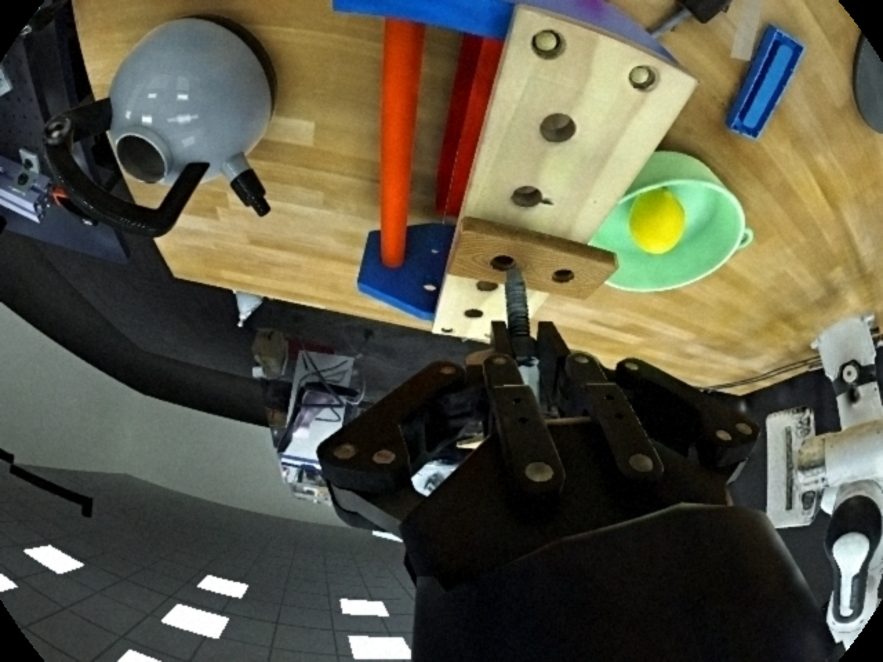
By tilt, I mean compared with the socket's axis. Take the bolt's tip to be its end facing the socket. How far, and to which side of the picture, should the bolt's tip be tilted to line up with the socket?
3° to the right
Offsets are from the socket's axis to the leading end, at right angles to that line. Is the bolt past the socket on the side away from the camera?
Yes
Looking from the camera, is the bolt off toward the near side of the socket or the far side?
Far side
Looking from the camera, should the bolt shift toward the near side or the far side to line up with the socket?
Near side
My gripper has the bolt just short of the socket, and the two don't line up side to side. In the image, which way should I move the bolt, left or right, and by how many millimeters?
Left, 5.7 mm
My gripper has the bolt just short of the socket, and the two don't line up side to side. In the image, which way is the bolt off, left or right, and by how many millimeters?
Right, 5.7 mm
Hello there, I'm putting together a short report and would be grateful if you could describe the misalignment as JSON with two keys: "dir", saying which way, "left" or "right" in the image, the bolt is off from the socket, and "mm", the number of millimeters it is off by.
{"dir": "right", "mm": 5.7}
